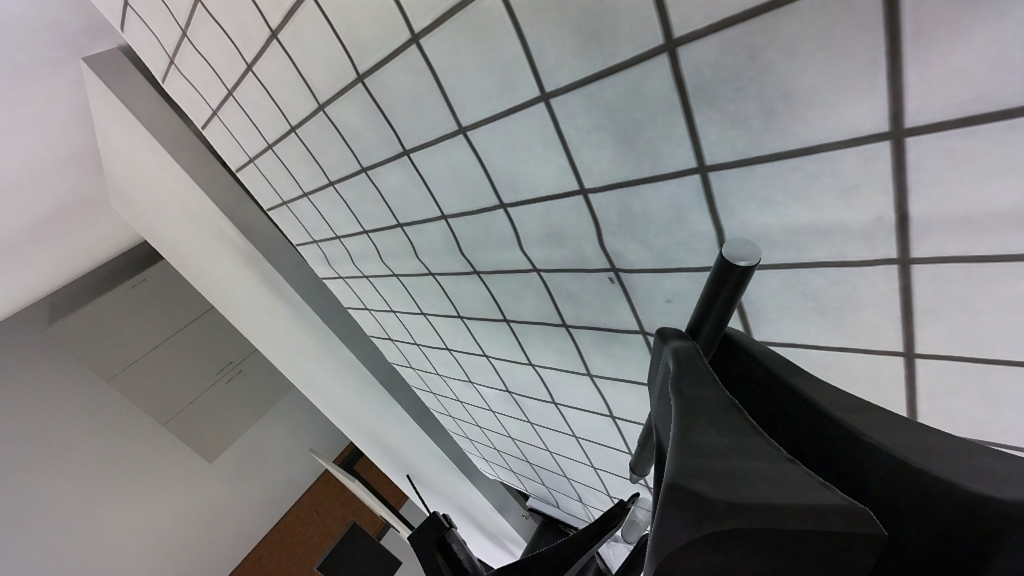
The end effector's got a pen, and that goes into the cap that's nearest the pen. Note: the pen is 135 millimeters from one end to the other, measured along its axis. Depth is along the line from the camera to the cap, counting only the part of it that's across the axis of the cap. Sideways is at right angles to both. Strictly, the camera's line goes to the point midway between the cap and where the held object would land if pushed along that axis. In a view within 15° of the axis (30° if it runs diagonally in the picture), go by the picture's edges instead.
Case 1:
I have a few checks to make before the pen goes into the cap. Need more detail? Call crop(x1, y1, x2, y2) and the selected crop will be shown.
crop(570, 450, 680, 560)
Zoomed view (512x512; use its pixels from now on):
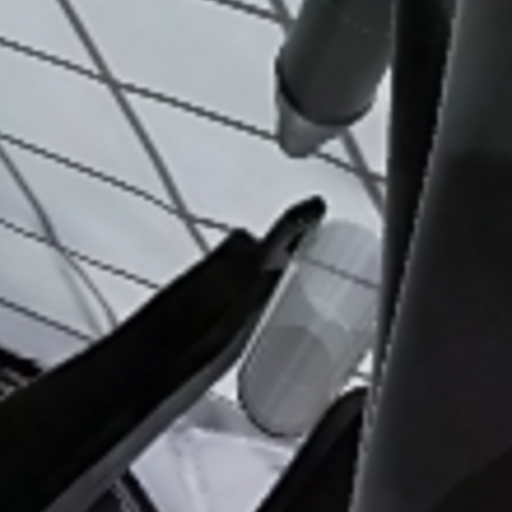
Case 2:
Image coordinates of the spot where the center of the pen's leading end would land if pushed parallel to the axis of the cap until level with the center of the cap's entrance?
(283, 165)
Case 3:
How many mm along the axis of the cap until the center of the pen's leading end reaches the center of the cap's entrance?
6.8 mm
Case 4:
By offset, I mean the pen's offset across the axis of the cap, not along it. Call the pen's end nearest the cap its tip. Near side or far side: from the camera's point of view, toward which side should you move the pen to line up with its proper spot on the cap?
Near side
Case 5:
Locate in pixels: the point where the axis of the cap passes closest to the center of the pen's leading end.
(362, 253)
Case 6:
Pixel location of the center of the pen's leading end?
(295, 141)
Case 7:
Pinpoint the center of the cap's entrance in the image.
(348, 275)
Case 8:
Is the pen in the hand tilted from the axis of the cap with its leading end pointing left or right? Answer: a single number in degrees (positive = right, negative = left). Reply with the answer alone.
-0.2
